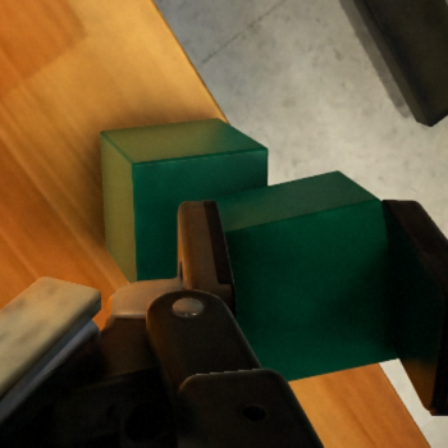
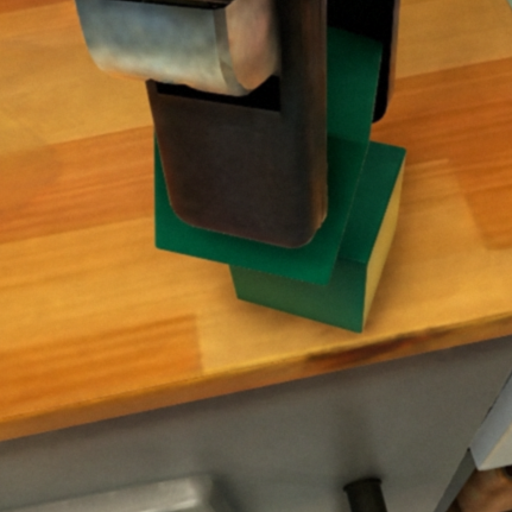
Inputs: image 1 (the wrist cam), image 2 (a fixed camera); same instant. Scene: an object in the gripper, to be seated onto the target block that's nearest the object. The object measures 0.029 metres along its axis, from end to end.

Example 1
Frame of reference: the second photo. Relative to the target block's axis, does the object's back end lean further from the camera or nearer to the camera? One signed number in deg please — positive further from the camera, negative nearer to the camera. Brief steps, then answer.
Leading end at x=257, y=211
10 mm back along its center line: x=264, y=166
If it were straight, that would be at x=251, y=174
The difference has a component of 8.0 px further from the camera
At about 4.67 px/mm, that's 8.0 / 4.67 = 1.7 mm
Its back end leans asin(1.7 / 10) = 10° that way, so its leading end points nearer to the camera
Answer: 10
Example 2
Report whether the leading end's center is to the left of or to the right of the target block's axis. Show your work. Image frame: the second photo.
Leading end at x=257, y=211, target block at x=314, y=185
Gap along the axis ≈ 7.6 mm
Pushed straight on, it lands at x=261, y=235
Its miss has a component of 57.3 px to the left
Scale that way ≈ 5.24 px/mm
Offset = 57.3 / 5.24 = 10.9 mm
Answer: Left
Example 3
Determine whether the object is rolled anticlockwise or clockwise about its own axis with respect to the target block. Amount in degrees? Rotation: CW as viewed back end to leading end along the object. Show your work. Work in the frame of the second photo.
Across its leading end, its midline runs from x=178, y=193 to x=337, y=228
Matched to the target block, that would run from x=182, y=185 to x=335, y=237
So it's rolled about 9° anticlockwise
Answer: 9 deg anticlockwise
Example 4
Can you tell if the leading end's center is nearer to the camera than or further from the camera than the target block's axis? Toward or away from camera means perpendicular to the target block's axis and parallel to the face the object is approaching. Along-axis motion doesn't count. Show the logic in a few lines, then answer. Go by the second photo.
The second photo: leading end at x=257, y=211, target block at x=314, y=185
The first photo: leading end at x=281, y=253, target block at x=203, y=224
Let g be the gap along the axis, d the offset away from the second photo's camera, and s the offset to the right in the second photo
s ≈ -10.9 mm
In the second photo it looks -4.1 mm out along the axis: 0.63 g + 0.78 d + 0.05 s = -4.1
In the first photo it looks -6.9 mm across the axis (down is positive): 0.95 d - 0.3 s = -6.9
Solving: g = 7.6 mm, d = -10.7 mm
Answer: Nearer
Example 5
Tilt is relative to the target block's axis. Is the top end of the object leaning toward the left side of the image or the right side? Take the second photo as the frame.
Right side
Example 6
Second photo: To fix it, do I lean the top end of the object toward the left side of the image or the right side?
Left side
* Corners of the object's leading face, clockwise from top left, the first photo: x=197, y=200, x=339, y=169, x=364, y=304, x=226, y=334
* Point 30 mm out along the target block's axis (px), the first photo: x=261, y=280
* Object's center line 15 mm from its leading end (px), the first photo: x=296, y=274
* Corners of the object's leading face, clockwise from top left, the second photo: x=198, y=145, x=346, y=178, x=327, y=288, x=153, y=249
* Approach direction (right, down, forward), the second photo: [0.07, 0.51, 0.86]
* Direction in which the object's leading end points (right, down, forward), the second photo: [-0.13, 0.66, 0.74]
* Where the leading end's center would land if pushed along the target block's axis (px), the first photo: x=266, y=240
